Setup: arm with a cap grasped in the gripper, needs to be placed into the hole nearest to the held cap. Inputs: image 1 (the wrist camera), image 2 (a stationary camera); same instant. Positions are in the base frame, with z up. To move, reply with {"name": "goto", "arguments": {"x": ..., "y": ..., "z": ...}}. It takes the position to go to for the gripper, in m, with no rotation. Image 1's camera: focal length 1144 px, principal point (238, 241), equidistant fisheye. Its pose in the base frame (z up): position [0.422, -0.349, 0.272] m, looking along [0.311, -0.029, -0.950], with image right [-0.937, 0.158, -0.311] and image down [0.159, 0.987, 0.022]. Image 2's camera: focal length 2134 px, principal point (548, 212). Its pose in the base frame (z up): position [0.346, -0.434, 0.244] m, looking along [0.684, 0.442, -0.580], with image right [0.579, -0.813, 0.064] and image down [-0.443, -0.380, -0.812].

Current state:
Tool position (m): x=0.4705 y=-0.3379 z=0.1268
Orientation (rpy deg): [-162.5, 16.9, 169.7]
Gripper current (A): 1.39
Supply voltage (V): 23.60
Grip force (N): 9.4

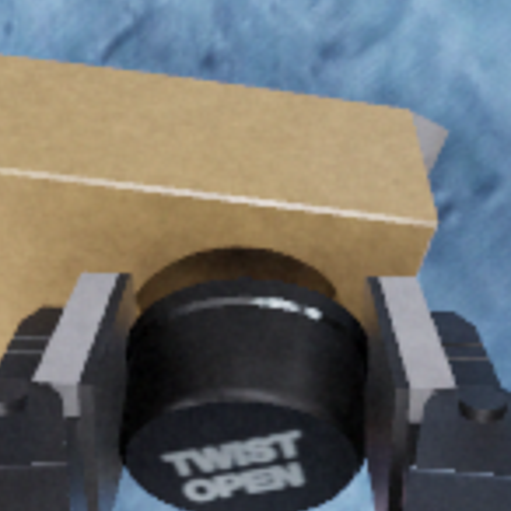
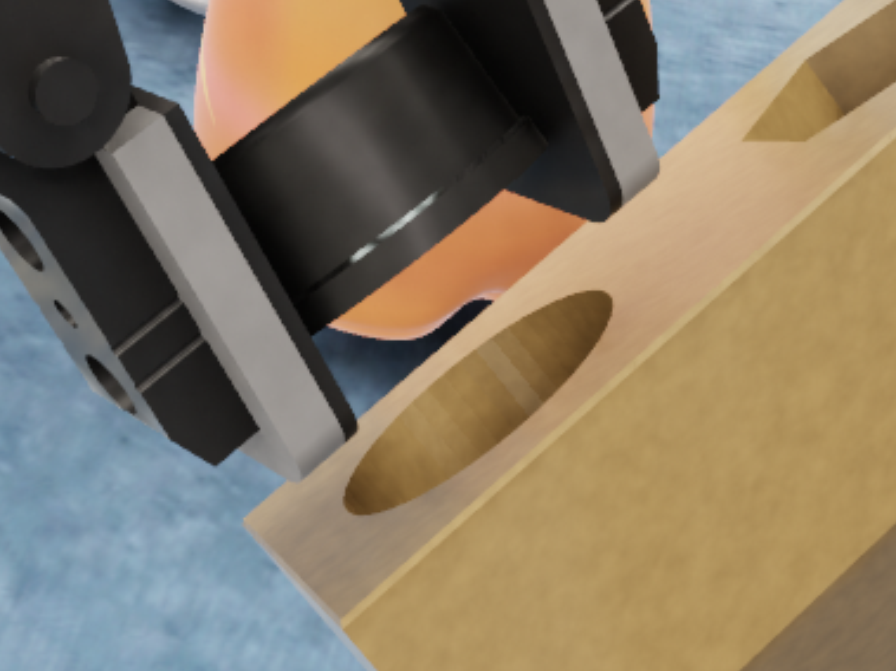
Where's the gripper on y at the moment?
-0.3379
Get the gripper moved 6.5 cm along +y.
{"name": "goto", "arguments": {"x": 0.4705, "y": -0.2729, "z": 0.1268}}
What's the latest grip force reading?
9.4 N
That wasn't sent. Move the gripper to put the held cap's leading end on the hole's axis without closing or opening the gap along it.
{"name": "goto", "arguments": {"x": 0.4759, "y": -0.3282, "z": 0.1187}}
